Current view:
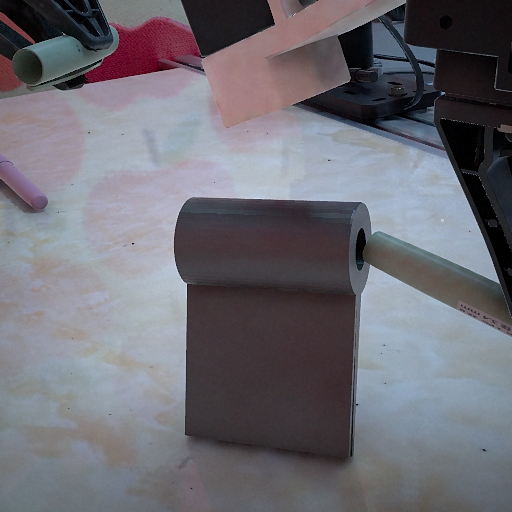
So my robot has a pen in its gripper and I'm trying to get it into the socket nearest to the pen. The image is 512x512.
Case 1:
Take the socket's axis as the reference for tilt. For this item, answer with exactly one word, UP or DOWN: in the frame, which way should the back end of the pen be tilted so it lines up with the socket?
UP

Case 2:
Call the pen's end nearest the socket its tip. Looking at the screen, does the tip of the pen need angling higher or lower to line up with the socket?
Lower

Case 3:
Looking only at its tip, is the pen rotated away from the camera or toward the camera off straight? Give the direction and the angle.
Away from the camera, 4°

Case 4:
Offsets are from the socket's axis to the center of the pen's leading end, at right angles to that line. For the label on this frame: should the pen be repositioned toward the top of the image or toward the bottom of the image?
Bottom
